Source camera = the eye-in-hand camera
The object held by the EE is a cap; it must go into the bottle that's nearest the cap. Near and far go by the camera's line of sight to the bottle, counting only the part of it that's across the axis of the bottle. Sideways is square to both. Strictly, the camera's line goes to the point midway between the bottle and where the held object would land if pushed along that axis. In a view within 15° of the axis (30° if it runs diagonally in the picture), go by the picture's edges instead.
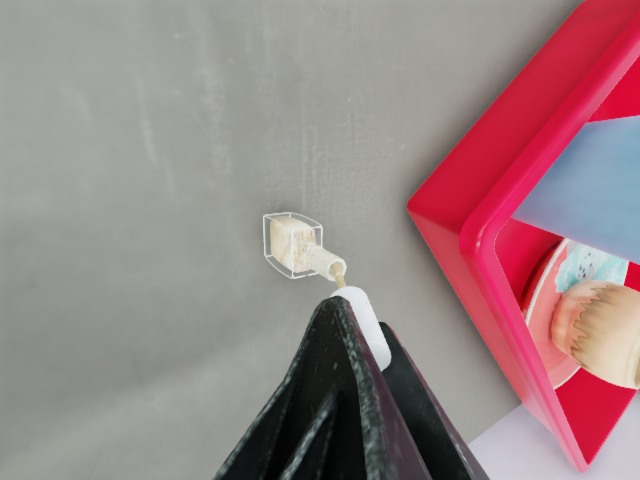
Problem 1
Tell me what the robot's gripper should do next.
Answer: Tilt the cap's tail end 21° up in the image and 13° farther from the camera, pivoting on its leading end. Shift the cap 1.7 mm down in the image and 5.6 mm farther from the camera. Then guide it straight in.
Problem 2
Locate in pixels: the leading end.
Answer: x=334, y=264
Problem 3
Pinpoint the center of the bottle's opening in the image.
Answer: x=336, y=269
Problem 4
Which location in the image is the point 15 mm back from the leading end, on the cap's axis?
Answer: x=341, y=284
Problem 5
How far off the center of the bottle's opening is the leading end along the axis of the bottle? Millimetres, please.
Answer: 4.1 mm
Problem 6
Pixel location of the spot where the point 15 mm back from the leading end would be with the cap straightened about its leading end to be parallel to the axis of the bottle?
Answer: x=355, y=276
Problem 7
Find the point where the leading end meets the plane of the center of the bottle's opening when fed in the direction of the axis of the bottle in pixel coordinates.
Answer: x=329, y=261
